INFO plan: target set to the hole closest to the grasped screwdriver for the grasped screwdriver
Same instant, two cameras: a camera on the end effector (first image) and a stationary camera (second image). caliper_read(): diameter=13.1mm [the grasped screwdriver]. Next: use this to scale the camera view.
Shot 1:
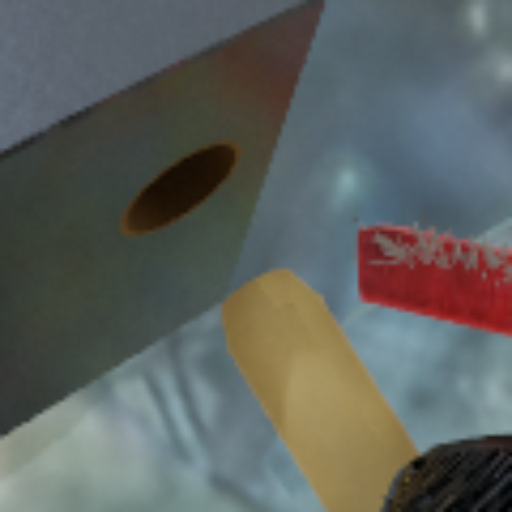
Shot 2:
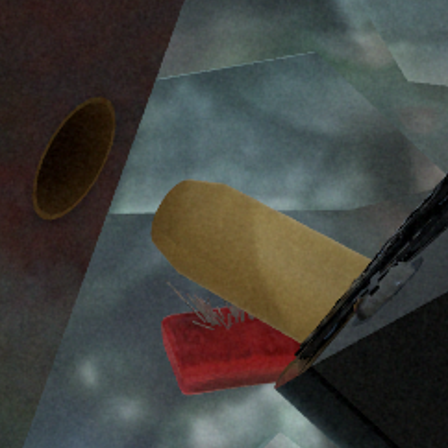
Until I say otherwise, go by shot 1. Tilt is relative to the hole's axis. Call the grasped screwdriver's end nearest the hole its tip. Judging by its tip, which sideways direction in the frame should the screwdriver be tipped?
Left

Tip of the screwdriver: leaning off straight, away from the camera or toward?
Away

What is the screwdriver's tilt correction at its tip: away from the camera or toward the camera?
The tip needs 5° toward the camera.
